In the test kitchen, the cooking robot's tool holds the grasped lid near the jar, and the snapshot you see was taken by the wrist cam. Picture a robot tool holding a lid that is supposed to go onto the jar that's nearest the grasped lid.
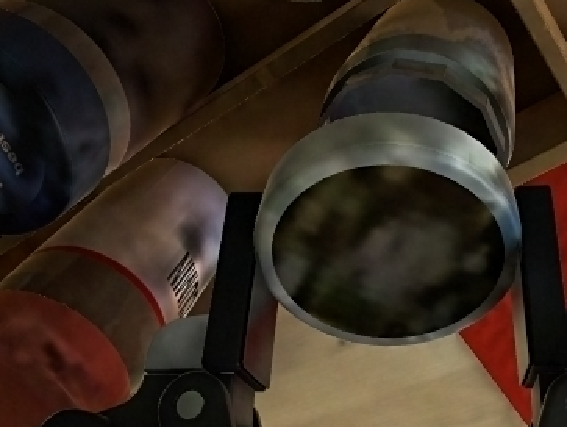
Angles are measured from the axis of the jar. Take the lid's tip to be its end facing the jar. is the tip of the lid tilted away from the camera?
no

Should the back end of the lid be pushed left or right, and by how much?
Left, 10°

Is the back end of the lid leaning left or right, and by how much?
Right, 10°

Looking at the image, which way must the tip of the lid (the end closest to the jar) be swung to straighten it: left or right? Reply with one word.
right
